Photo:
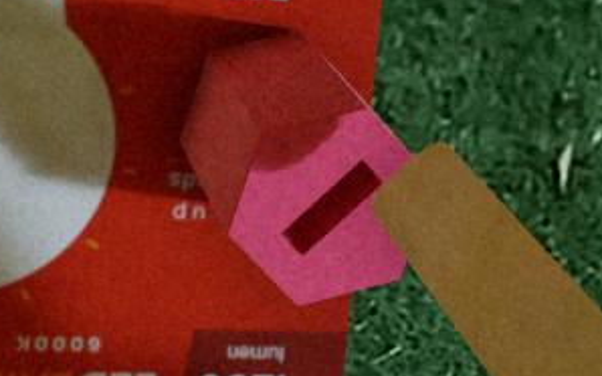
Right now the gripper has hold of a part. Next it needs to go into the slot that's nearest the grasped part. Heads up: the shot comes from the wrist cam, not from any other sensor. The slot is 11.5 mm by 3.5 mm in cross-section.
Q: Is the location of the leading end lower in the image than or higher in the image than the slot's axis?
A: higher

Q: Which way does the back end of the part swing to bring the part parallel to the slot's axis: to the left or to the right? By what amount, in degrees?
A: left, 1°

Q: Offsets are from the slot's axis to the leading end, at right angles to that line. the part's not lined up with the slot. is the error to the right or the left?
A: to the right

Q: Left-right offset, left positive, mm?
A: -5.6 mm

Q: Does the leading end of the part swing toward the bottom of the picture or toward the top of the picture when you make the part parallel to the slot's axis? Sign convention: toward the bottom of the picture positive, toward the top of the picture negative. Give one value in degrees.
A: +1

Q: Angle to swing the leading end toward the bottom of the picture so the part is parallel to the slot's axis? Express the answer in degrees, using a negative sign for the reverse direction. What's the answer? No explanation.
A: +1
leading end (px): (407, 174)
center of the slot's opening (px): (332, 208)
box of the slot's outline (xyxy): [280, 159, 383, 256]
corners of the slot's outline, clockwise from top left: (280, 234), (362, 159), (383, 182), (302, 256)
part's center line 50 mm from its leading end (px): (552, 351)
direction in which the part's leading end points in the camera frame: [-0.30, -0.22, 0.93]
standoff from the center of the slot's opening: 11.5 mm
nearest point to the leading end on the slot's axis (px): (353, 239)
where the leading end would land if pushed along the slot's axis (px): (383, 146)
